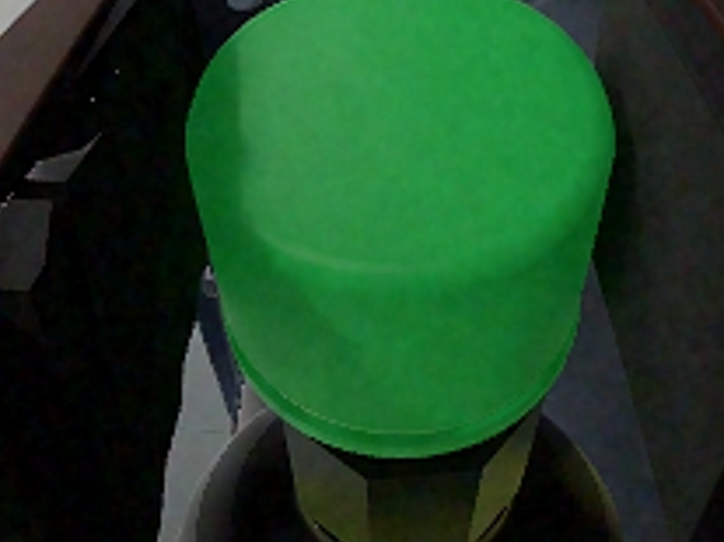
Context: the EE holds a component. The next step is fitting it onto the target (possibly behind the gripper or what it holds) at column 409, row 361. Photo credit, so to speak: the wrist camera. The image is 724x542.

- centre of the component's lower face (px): [401, 297]
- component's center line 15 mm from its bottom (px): [400, 193]
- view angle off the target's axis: 33°
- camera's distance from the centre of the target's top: 8.0 cm
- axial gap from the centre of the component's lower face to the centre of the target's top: 6.7 mm
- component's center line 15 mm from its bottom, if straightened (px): [404, 176]
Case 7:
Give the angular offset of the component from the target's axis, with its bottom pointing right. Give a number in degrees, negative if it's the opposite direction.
1
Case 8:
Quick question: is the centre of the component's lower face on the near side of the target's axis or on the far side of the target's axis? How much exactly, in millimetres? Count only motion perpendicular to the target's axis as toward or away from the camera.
far side, 2.3 mm
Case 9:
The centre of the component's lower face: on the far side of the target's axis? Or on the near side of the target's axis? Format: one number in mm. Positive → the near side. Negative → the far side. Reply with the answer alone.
-2.3
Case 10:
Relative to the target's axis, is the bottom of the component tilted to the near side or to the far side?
far side
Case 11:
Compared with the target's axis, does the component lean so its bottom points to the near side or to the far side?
far side
